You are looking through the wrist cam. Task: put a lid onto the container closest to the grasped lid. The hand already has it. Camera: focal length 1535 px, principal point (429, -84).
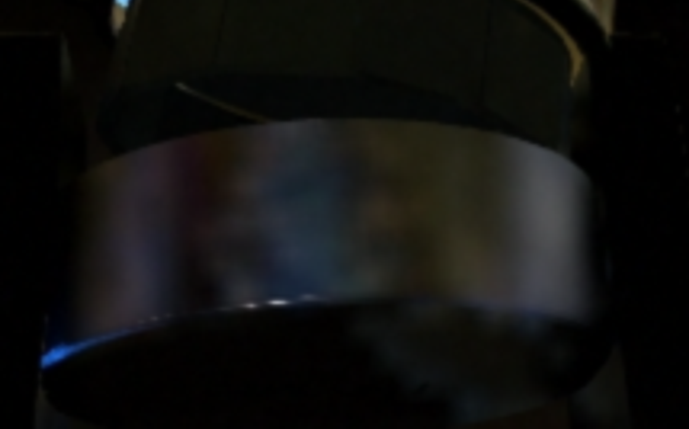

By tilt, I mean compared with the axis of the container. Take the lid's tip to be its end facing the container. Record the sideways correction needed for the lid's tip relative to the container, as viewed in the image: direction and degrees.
Right, 10°

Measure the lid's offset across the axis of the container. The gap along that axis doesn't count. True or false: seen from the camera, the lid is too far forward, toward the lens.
False

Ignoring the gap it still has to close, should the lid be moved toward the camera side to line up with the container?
Yes
